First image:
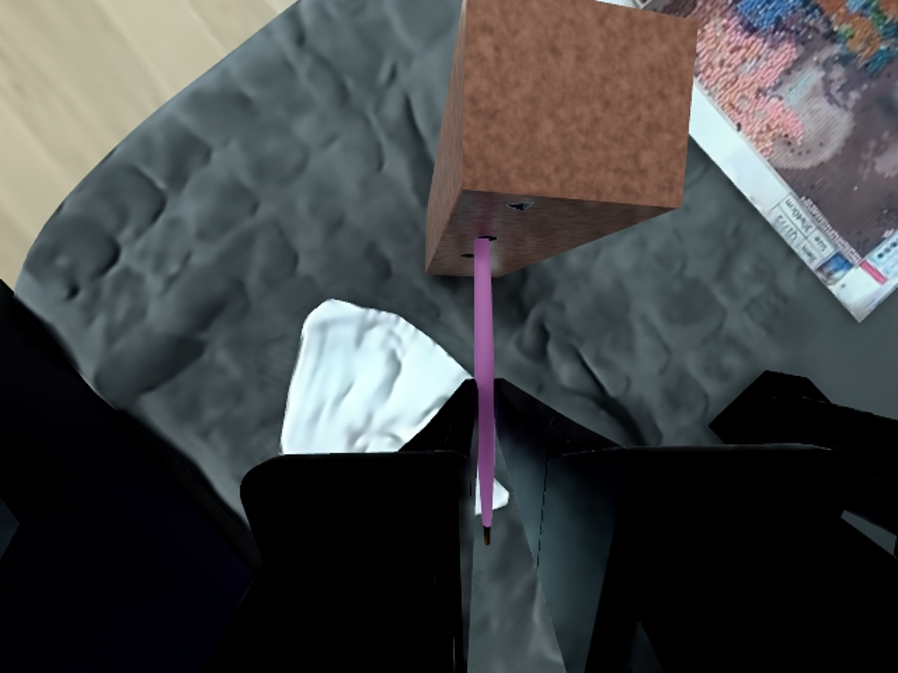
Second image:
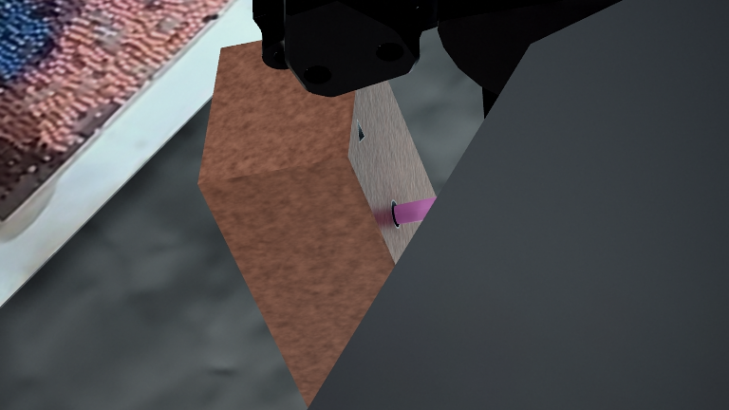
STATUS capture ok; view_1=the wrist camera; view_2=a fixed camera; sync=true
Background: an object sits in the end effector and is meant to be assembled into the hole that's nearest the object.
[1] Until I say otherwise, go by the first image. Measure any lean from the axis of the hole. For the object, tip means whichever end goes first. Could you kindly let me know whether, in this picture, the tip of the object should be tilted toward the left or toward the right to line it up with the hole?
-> The tip should be tilted toward the right.
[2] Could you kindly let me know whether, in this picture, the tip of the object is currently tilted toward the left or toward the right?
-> The tip is tilted toward the left.
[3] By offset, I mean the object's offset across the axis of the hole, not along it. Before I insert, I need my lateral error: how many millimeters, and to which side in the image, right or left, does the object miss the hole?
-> 1.7 mm, left
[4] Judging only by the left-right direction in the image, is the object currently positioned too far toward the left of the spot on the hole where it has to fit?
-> Yes
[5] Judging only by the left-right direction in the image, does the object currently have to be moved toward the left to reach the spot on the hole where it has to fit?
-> No
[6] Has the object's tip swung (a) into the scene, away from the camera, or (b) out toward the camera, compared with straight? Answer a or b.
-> b
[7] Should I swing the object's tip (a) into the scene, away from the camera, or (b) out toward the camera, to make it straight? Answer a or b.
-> a
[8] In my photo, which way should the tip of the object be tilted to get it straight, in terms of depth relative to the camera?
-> Away from the camera
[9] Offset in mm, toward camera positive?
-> 2.2 mm
